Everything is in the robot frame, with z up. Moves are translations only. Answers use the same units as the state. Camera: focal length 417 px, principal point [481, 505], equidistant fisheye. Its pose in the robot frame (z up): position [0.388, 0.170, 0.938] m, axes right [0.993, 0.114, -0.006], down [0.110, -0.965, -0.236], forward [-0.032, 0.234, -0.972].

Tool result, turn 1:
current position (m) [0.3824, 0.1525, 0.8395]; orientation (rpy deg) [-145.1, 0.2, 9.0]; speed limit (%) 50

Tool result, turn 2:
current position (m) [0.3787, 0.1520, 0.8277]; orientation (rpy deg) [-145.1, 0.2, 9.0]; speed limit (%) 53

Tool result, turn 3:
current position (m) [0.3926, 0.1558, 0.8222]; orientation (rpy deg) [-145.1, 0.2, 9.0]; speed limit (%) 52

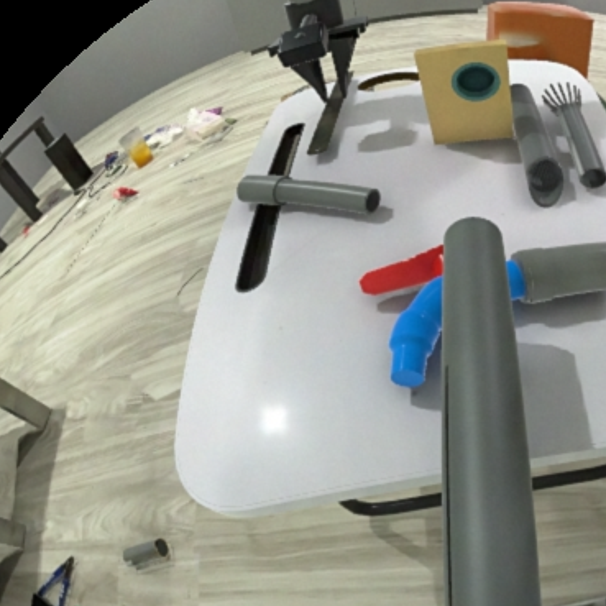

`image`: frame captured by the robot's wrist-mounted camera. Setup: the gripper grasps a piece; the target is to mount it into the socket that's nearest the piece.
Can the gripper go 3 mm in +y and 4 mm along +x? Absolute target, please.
[0.3966, 0.1588, 0.8222]
